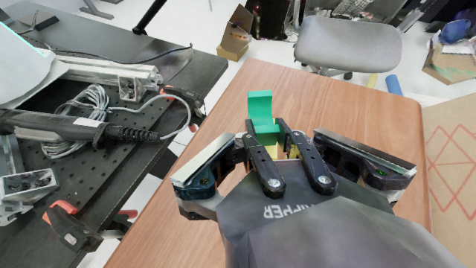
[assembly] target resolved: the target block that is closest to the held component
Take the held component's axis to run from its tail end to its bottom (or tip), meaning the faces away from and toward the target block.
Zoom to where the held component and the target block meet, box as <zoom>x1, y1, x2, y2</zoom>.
<zoom>210, 80, 310, 180</zoom>
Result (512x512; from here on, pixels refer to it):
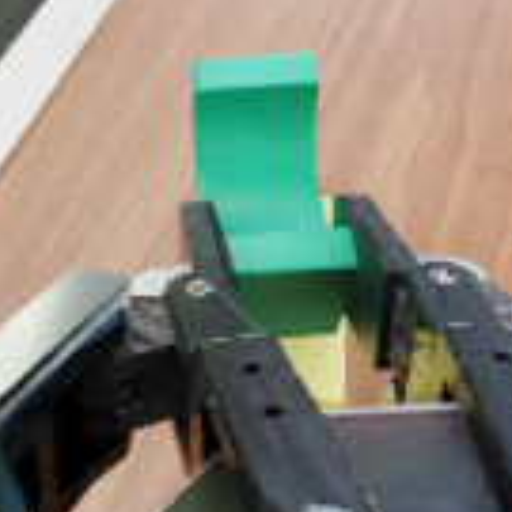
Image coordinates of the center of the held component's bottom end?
(258, 231)
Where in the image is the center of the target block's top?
(290, 287)
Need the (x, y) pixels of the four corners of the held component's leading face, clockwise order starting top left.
(190, 142), (298, 135), (337, 336), (210, 344)
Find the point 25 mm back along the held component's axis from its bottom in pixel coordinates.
(267, 167)
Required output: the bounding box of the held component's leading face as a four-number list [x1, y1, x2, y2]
[190, 135, 337, 344]
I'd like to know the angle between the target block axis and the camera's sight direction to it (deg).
29°
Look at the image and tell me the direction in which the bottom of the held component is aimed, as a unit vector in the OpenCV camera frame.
[0.05, 0.52, 0.86]
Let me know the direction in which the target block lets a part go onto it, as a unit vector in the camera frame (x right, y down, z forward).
[0.05, 0.48, 0.88]
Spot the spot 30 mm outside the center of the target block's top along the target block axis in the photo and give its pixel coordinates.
(305, 226)
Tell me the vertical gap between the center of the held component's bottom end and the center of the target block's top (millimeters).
17.2 mm
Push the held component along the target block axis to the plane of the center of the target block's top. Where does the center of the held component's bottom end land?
(252, 266)
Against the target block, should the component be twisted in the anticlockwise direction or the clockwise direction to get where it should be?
clockwise
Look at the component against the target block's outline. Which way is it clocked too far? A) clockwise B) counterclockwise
B
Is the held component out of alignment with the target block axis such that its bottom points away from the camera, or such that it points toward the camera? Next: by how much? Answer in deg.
Toward, 2°
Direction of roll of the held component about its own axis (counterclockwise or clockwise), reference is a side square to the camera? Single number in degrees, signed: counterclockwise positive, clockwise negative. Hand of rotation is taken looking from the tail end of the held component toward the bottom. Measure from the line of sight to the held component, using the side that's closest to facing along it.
13
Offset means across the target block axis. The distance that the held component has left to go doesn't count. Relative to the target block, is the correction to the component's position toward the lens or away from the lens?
Toward the lens
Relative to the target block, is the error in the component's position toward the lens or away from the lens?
Away from the lens
